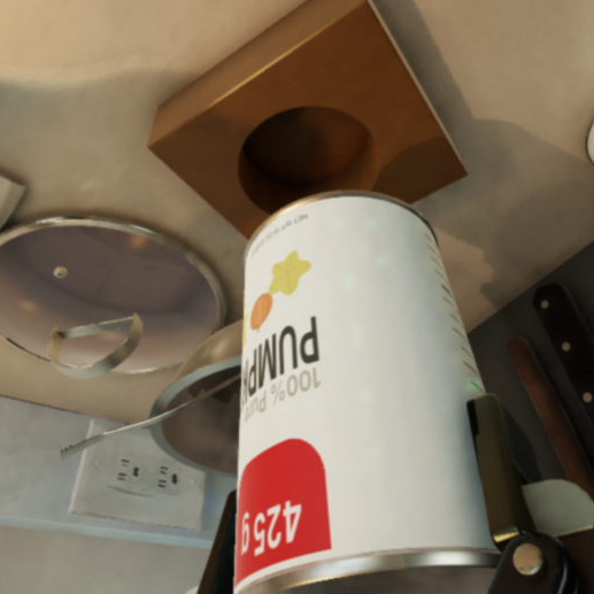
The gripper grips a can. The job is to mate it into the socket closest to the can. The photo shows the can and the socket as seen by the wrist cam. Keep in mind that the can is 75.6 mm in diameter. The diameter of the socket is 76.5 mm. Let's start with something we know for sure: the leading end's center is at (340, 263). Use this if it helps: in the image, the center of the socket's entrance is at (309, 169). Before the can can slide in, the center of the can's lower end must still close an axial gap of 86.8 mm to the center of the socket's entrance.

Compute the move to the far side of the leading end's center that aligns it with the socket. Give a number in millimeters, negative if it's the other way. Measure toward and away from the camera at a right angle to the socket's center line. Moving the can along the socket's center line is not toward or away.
+17
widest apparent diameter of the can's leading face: 194 px
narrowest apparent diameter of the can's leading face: 131 px
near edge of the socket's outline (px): (299, 106)
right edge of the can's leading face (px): (437, 251)
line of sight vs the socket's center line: 36.8 degrees
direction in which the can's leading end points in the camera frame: [-0.06, -0.69, 0.72]
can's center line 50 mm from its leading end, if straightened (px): (358, 376)
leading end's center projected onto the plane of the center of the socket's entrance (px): (321, 140)
